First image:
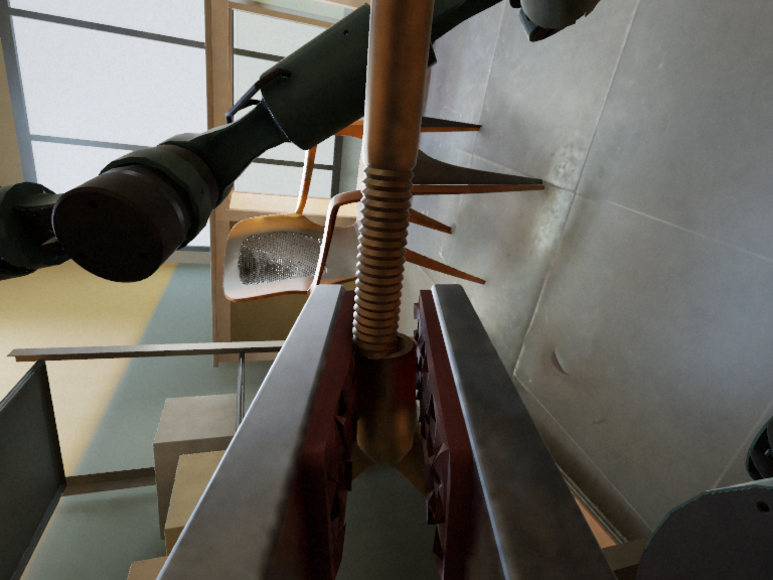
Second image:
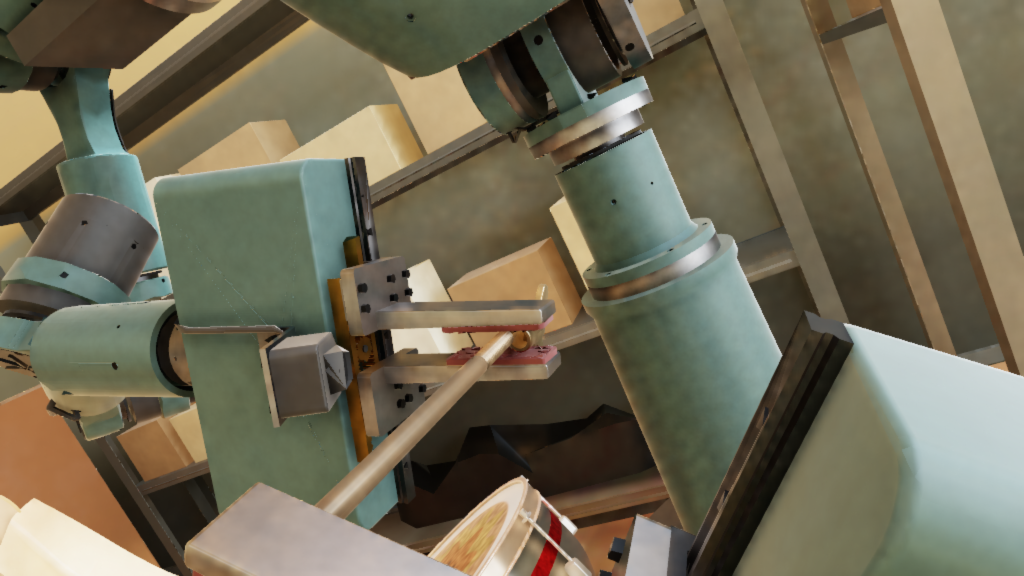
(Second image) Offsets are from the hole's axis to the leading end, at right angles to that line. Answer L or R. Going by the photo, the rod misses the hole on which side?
L
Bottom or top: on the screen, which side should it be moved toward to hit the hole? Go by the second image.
bottom
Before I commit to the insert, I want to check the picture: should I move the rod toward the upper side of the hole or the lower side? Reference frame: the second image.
Move it toward the lower side in the picture.
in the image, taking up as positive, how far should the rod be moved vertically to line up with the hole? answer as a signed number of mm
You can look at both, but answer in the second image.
-1 mm
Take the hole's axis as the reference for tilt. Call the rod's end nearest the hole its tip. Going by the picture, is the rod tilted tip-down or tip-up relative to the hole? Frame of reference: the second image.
tip-up
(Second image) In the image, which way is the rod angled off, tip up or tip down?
Tip up
